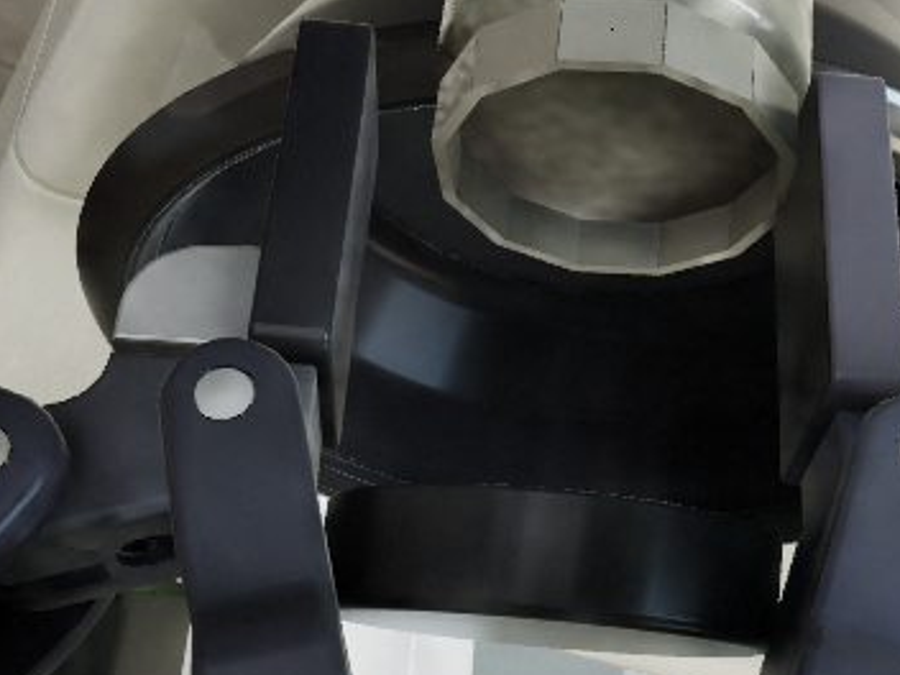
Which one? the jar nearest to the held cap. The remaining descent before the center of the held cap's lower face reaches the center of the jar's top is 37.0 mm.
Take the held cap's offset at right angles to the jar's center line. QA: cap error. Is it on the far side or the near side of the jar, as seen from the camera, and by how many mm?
Far side, 6.2 mm
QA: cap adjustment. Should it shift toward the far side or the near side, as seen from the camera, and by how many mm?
Near side, 6.2 mm
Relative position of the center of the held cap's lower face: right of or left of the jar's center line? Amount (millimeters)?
left, 2.6 mm
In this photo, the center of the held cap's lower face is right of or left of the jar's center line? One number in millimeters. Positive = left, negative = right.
2.6
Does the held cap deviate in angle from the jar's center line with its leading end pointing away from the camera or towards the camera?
towards
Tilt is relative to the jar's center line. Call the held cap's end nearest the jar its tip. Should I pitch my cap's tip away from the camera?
Yes.
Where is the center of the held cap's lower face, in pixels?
(555, 523)
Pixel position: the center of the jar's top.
(613, 179)
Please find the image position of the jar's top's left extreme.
(431, 161)
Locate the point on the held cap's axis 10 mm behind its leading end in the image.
(546, 624)
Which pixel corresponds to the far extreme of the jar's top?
(603, 274)
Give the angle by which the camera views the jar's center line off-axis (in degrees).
55 degrees
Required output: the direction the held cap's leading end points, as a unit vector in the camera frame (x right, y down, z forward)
[0.09, -0.98, 0.20]
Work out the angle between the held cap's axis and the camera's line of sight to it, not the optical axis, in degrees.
82 degrees
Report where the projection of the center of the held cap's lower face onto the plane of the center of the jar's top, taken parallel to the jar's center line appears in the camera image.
(586, 209)
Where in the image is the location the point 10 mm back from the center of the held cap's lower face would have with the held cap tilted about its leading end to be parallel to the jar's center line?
(546, 620)
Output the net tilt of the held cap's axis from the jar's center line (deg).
14 degrees
